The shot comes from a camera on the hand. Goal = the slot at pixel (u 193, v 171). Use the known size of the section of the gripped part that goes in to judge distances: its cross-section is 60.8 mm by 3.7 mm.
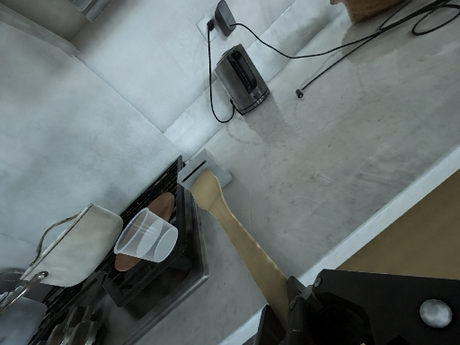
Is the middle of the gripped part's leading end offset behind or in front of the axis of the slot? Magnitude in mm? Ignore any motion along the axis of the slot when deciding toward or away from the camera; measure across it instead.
Can't tell exactly from this view: probably between 6.0 mm behind and 17.0 mm behind. A closer look or another angle would help.
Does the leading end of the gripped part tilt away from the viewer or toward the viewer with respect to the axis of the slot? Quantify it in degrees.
away, 5°
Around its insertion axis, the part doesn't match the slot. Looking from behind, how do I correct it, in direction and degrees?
Clockwise by 9°
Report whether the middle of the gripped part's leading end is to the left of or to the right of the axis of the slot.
right
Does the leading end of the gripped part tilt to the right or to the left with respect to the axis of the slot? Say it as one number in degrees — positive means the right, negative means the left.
-13
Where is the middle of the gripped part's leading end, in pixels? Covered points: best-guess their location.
(198, 178)
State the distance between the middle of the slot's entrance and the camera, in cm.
31.9 cm
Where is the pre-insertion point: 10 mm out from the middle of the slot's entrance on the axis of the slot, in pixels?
(194, 173)
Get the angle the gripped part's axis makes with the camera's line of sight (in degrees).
28°
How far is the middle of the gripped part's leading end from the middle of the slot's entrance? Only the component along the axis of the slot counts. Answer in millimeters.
Can't tell exactly from this far: probably 0 to 21 mm. A closer look would settle it.
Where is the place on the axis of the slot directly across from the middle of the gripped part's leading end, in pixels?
(193, 173)
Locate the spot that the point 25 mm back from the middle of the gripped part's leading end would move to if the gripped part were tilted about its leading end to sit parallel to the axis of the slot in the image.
(198, 184)
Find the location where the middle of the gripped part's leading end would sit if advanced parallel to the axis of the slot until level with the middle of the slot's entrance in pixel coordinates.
(198, 176)
